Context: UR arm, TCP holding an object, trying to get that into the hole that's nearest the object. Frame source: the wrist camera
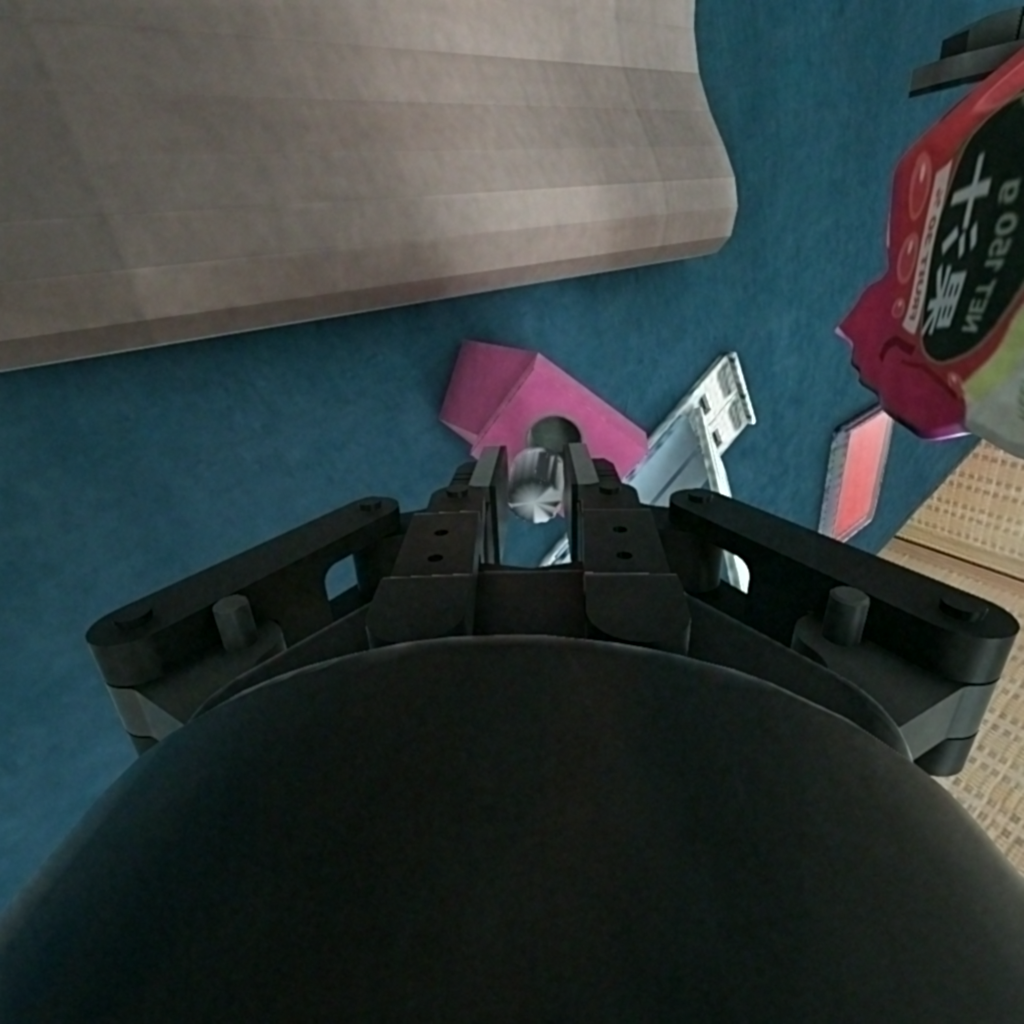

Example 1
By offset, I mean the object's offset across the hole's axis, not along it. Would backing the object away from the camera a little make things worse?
No
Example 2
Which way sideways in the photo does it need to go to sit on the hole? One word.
right
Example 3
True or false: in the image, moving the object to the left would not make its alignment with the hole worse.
False
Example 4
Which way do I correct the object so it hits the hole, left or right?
right
